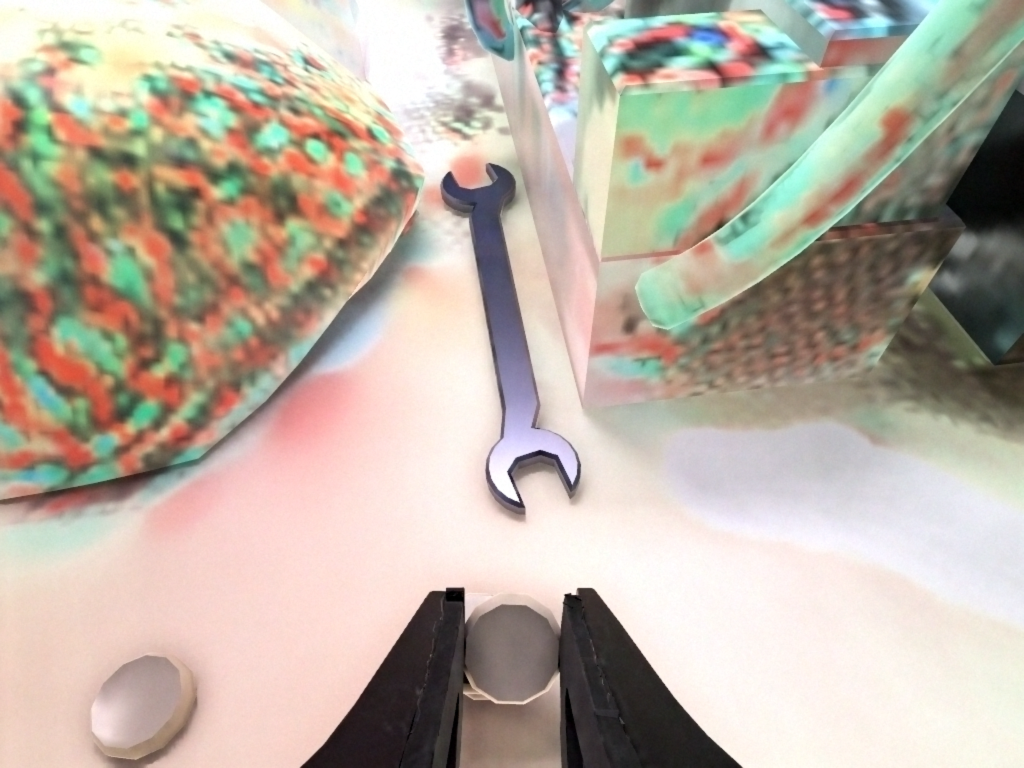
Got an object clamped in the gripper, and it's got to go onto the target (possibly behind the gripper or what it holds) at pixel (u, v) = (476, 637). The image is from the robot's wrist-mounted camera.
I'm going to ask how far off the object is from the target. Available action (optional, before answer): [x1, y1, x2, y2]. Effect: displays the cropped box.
[380, 508, 640, 768]
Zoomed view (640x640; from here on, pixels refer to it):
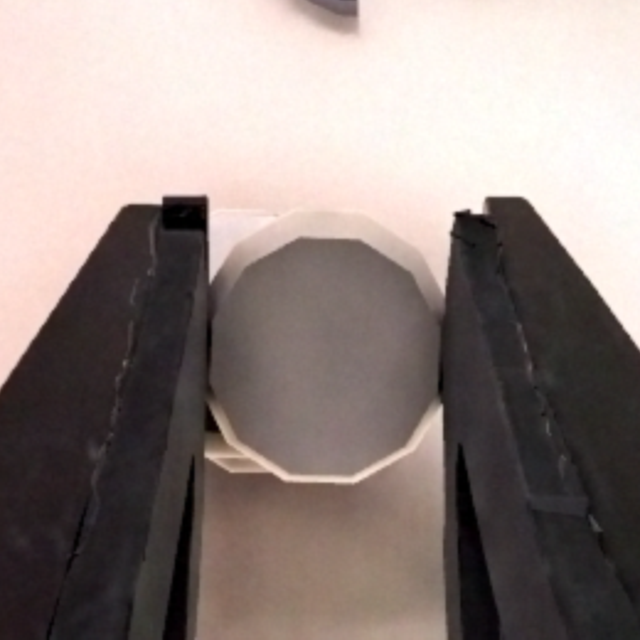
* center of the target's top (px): (238,319)
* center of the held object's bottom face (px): (324,333)
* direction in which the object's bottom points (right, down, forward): [-0.01, 0.11, 0.99]
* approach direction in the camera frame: [0.01, 0.64, 0.77]
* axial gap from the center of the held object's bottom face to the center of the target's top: 5.4 mm
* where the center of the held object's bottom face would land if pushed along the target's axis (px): (325,358)
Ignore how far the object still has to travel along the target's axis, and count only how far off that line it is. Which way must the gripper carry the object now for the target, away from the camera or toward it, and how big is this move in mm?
Away from the camera, 3.3 mm.
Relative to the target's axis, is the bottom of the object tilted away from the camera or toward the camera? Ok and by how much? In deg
away, 33 degrees
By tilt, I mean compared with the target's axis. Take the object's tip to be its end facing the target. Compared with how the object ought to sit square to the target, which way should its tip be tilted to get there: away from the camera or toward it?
Toward it
